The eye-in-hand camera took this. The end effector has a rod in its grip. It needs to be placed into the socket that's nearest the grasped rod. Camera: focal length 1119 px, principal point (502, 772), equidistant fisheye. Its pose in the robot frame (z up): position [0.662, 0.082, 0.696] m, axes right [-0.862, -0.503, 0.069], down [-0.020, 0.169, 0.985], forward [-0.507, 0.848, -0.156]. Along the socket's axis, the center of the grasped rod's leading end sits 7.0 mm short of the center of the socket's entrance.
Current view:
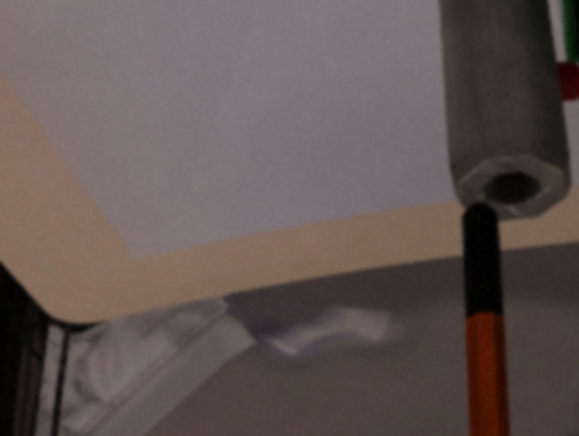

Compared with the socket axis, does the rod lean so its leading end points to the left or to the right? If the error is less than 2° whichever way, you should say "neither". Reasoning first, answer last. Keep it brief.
Leading end at (479, 207)
30 mm back along its center line: (485, 333)
If it were straight, that would be at (489, 334)
The difference has a component of 4.1 px to the left
At about 5.49 px/mm, that's 4.1 / 5.49 = 0.7 mm
Its back end leans asin(0.7 / 30) = 1° that way, so its leading end points to the right
Answer: neither

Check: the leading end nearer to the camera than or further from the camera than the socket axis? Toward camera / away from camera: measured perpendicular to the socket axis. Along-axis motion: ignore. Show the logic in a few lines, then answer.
Leading end at (479, 207), socket at (512, 190)
Gap along the axis ≈ 7.0 mm
Pushed straight in, it lands at (477, 180)
Its miss has a component of 12.1 px nearer to the camera
Scale that way ≈ 3.03 px/mm
Offset = 12.1 / 3.03 = 4.0 mm
Answer: nearer

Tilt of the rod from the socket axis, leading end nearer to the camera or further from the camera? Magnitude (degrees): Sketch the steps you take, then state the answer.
Leading end at (479, 207)
30 mm back along its center line: (485, 333)
If it were straight, that would be at (489, 334)
The difference has a component of 1.1 px nearer to the camera
At about 2.79 px/mm, that's 1.1 / 2.79 = 0.4 mm
Its back end leans asin(0.4 / 30) = 1° that way, so its leading end points further from the camera
Answer: 1° further

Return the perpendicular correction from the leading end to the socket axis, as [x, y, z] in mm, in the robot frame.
[-7.9, -0.4, 0.0]

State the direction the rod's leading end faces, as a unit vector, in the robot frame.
[-0.03, 0.00, -1.00]

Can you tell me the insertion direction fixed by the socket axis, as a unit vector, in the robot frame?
[0.00, 0.00, -1.00]

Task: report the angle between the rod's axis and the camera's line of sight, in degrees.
51

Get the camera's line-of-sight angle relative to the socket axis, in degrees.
51
